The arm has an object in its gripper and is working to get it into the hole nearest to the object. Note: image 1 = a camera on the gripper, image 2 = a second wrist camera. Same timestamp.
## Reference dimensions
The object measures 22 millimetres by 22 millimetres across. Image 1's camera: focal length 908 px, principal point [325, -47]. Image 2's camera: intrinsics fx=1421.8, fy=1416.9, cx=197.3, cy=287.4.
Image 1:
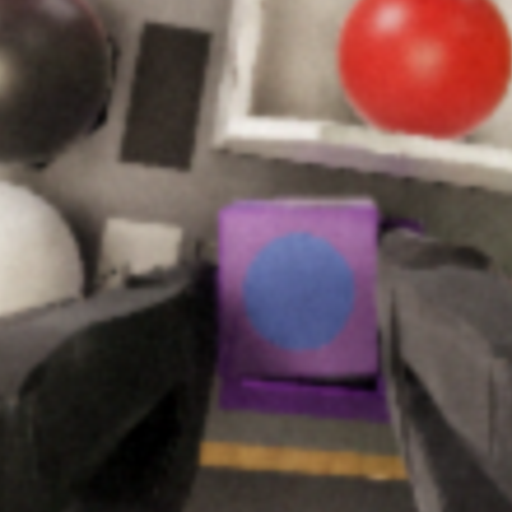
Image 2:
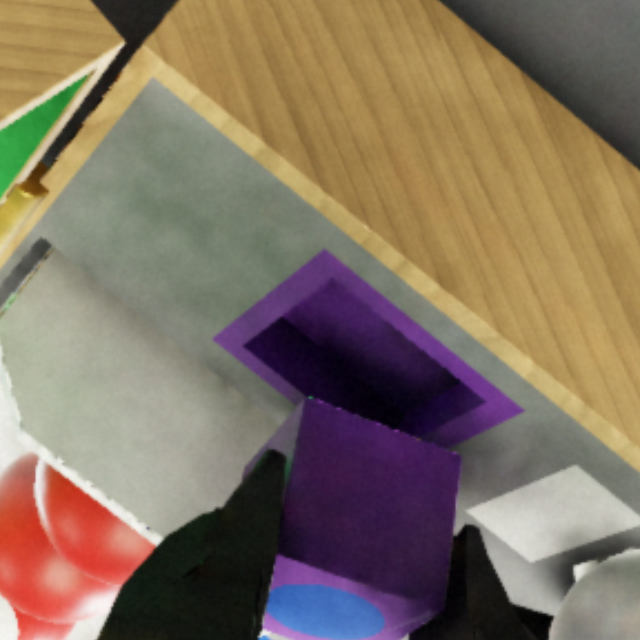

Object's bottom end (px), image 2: [350, 459]
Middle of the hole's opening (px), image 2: [359, 372]
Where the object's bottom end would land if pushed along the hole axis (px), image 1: [293, 269]
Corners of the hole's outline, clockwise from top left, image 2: [241, 343], [334, 277], [489, 405], [381, 456]
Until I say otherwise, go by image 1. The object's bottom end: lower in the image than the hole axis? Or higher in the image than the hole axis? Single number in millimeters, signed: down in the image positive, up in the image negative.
-6.5
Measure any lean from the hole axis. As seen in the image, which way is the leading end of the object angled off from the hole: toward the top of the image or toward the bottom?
top
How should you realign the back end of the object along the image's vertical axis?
Tilt it up
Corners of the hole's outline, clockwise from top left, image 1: [264, 221], [406, 242], [391, 401], [239, 384]
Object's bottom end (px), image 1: [304, 270]
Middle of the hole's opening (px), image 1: [326, 310]
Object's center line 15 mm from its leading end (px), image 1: [300, 284]
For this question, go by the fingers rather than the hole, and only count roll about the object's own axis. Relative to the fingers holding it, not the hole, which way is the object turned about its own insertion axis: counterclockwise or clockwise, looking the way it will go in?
Clockwise
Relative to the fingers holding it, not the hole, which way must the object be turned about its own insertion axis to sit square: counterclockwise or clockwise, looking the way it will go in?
Counterclockwise
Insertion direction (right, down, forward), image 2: [0.47, -0.69, 0.54]
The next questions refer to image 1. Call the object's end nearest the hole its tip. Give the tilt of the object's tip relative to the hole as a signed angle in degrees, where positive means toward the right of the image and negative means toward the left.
+15.4°
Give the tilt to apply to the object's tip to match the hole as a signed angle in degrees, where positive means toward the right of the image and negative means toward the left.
-15.4°
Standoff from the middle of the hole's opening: 7.8 mm
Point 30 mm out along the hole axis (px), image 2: [255, 555]
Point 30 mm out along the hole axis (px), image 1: [384, 327]
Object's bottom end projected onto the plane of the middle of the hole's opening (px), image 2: [374, 416]
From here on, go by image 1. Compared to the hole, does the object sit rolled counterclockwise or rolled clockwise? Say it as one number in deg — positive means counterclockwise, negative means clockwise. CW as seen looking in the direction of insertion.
+9.1
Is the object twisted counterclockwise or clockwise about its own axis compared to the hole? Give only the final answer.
Counterclockwise
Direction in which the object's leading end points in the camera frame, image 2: [0.21, -0.78, 0.59]
